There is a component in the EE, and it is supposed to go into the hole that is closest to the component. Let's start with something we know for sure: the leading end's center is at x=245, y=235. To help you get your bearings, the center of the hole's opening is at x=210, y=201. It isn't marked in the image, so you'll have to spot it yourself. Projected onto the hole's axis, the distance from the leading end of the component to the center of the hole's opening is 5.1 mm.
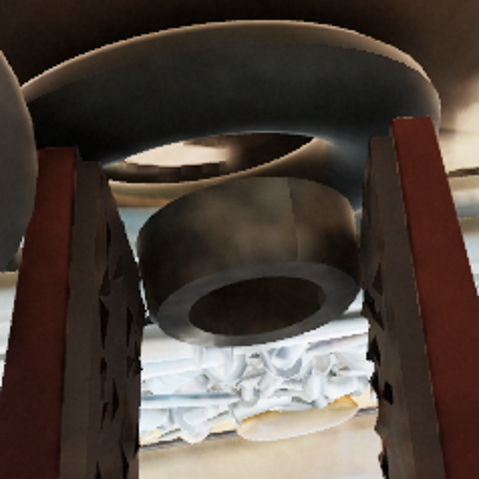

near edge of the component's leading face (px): x=237, y=179
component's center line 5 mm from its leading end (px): x=252, y=278
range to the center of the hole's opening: 10.7 cm
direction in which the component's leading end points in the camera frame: [-0.13, -0.86, 0.50]
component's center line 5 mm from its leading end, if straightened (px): x=253, y=281
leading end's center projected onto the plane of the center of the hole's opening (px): x=236, y=189
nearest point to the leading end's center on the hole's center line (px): x=218, y=246
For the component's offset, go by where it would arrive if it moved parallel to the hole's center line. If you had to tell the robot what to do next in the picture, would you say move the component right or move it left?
I'd say move it left.
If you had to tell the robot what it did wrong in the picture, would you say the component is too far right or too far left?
I'd say it's too far right.
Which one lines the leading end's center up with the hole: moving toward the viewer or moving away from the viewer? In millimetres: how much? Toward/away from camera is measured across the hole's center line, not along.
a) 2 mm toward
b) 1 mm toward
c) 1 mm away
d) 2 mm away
d
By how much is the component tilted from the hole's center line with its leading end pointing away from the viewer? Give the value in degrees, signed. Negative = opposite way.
11
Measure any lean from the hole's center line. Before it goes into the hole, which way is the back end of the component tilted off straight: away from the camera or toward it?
The back end is tilted 11° toward the camera.
